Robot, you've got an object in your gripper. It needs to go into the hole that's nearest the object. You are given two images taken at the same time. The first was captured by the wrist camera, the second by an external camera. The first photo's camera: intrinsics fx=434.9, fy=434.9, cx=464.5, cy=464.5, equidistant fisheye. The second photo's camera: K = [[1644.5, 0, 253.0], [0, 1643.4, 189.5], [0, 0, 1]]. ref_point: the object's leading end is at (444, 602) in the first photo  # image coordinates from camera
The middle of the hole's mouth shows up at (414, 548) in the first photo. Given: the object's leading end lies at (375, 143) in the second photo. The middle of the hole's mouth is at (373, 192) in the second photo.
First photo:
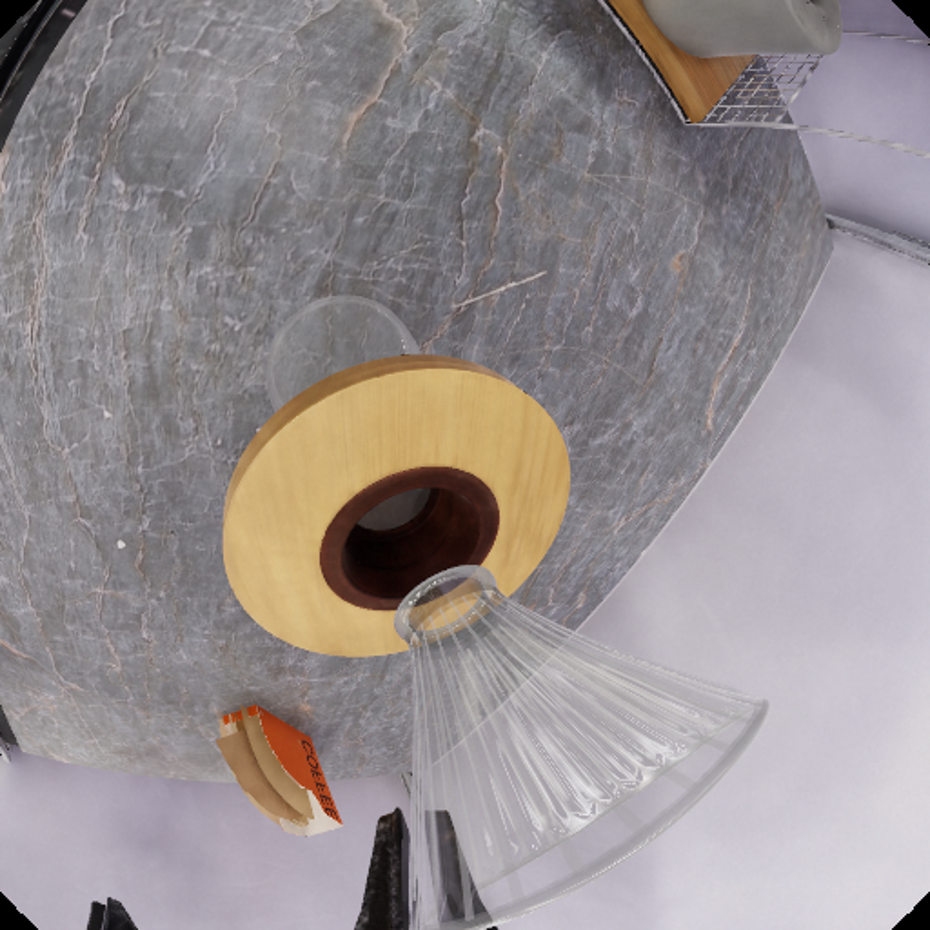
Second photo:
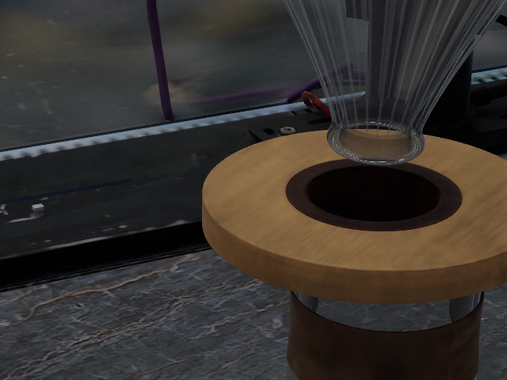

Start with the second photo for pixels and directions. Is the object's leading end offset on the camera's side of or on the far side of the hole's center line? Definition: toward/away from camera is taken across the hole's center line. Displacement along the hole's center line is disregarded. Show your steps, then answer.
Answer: The second photo: leading end at (375, 143), hole at (373, 192)
The first photo: leading end at (444, 602), hole at (414, 548)
Let g be the gap along the axis, d the offset away from the second photo's camera, and s the offset to the right in the second photo
s ≈ -0.3 mm
In the second photo it looks 16.8 mm out along the axis: 0.91 g + 0.41 d = 16.8
In the first photo it looks 18.7 mm out along the axis: 0.74 g - 0.67 d - 0.1 s = 18.7
Solving: g = 20.7 mm, d = -5.0 mm
Final answer: Camera's side

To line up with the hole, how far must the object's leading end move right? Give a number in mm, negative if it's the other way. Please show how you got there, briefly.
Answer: Leading end at (375, 143), hole at (373, 192)
Gap along the axis ≈ 20.7 mm
Pushed straight in, it lands at (372, 198)
Its miss has a component of 1.0 px left
Scale that way ≈ 2.88 px/mm
Offset = 1.0 / 2.88 = 0.3 mm
Final answer: 0.3

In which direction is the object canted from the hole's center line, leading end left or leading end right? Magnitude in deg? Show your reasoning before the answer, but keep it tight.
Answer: Leading end at (375, 143)
30 mm back along its center line: (383, 63)
If it were straight, that would be at (379, 60)
The difference has a component of 4.0 px right
At about 3.0 px/mm, that's 4.0 / 3.0 = 1.3 mm
Its tail end leans asin(1.3 / 30) = 2° that way, so its leading end points left
Final answer: 2° left

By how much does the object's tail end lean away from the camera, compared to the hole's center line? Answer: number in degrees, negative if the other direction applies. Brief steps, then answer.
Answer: Leading end at (375, 143)
30 mm back along its center line: (383, 63)
If it were straight, that would be at (379, 60)
The difference has a component of 2.5 px towards the camera
At about 1.01 px/mm, that's 2.5 / 1.01 = 2.5 mm
Its tail end leans asin(2.5 / 30) = 5° that way, so its leading end points away from the camera
Final answer: -5
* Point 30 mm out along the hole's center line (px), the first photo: (451, 618)
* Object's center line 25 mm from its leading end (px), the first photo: (486, 669)
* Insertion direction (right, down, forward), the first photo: [-0.41, -0.52, 0.75]
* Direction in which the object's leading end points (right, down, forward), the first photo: [-0.47, -0.55, 0.69]
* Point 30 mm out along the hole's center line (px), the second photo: (377, 112)
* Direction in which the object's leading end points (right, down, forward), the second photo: [-0.05, 0.87, 0.49]
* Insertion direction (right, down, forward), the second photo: [-0.02, 0.91, 0.41]
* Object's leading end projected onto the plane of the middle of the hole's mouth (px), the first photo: (420, 557)
